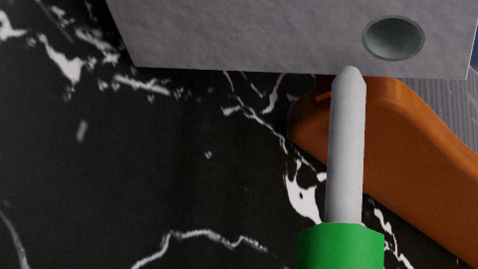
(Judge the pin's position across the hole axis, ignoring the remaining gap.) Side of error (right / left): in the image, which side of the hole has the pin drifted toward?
Left
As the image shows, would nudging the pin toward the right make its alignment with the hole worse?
No
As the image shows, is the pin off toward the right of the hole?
No
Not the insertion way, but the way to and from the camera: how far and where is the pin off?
4.2 mm too far from the camera
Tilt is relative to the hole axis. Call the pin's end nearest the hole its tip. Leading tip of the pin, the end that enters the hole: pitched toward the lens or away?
Toward the lens
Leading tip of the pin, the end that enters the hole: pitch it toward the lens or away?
Away
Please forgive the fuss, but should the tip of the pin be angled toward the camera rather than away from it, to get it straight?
No
